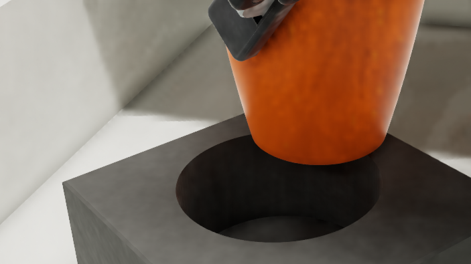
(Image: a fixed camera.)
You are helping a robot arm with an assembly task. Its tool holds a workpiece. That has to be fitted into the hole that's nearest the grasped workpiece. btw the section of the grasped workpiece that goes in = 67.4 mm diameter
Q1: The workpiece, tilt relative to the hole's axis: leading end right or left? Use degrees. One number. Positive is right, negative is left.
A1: -2
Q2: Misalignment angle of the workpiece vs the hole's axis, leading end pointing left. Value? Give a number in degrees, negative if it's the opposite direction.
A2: 2
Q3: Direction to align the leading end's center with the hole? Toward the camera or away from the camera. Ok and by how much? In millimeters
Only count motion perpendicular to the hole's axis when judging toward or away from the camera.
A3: 29.7 mm toward
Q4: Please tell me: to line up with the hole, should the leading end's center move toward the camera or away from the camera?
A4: toward
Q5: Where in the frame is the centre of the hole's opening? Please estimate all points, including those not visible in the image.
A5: [278, 181]
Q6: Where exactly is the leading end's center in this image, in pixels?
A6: [318, 132]
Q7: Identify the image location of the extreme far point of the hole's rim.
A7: [278, 131]
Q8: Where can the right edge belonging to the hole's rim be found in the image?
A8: [382, 177]
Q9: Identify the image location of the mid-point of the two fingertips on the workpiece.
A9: [307, 19]
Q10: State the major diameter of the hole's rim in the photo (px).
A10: 207
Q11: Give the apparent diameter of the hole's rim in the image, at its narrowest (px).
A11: 110
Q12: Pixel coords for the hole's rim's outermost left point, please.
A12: [176, 184]
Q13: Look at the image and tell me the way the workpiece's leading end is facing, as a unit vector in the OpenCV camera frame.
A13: [0.03, 0.87, 0.49]
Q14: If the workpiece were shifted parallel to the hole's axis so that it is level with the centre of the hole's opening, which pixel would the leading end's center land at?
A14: [318, 138]
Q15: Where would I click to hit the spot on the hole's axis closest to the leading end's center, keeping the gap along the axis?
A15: [278, 175]
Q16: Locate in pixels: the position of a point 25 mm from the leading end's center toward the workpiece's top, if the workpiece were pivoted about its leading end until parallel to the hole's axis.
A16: [316, 72]
